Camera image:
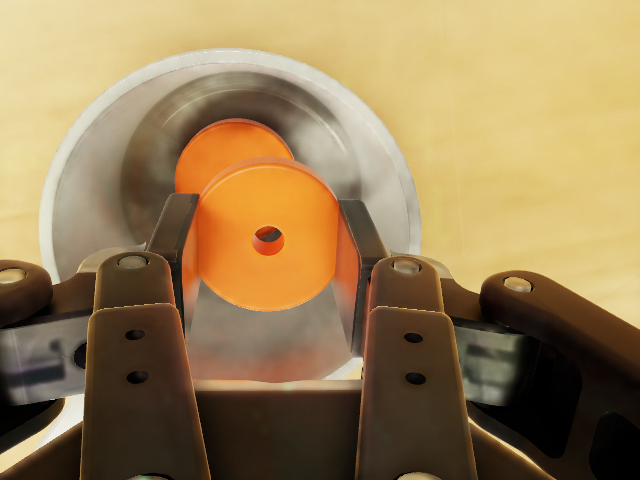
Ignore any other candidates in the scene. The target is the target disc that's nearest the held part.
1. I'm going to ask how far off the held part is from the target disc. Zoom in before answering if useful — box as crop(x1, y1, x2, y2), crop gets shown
crop(100, 90, 450, 440)
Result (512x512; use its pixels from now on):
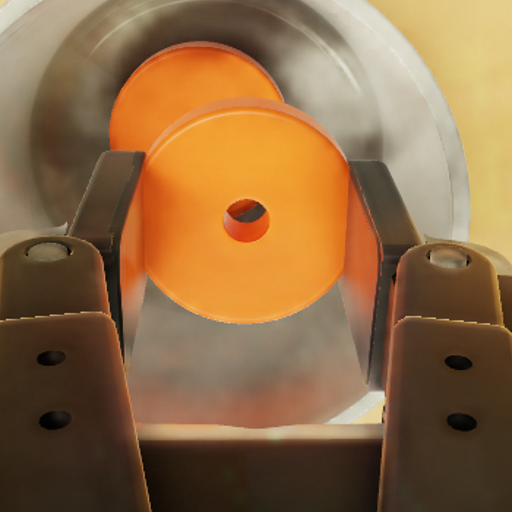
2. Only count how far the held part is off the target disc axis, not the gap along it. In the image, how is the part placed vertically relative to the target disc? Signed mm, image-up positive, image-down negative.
-4 mm
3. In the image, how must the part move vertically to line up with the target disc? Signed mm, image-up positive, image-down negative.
+4 mm
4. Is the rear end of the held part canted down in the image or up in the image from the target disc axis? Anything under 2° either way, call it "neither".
neither
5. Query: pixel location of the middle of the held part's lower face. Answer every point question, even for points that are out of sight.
(246, 202)
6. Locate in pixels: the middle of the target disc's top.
(200, 138)
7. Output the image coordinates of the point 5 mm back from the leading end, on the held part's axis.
(246, 211)
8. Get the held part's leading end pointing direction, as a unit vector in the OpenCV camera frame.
[-0.08, -0.31, 0.95]
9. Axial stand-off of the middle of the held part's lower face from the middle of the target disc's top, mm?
Unclear when looking along the axis: probably 19 to 39 mm. A side view would help.
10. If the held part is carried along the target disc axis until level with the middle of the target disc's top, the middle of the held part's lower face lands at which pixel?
(246, 155)
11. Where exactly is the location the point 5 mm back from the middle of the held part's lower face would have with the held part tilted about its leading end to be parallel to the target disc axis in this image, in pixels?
(246, 211)
